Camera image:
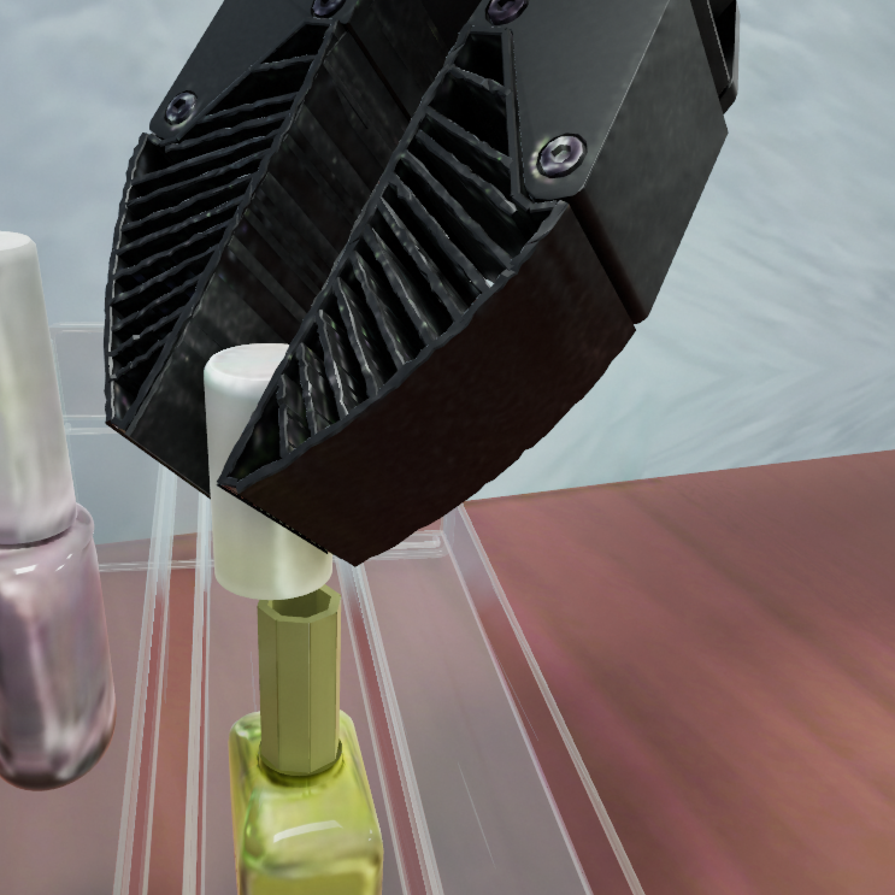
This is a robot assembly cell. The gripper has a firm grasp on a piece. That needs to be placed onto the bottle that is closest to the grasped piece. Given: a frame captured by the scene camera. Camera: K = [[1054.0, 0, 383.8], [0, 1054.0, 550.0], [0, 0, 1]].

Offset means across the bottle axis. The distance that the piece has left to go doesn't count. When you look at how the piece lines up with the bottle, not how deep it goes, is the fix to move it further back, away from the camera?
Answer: Yes

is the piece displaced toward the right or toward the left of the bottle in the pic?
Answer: toward the left

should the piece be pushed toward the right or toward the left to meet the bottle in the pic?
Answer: toward the right
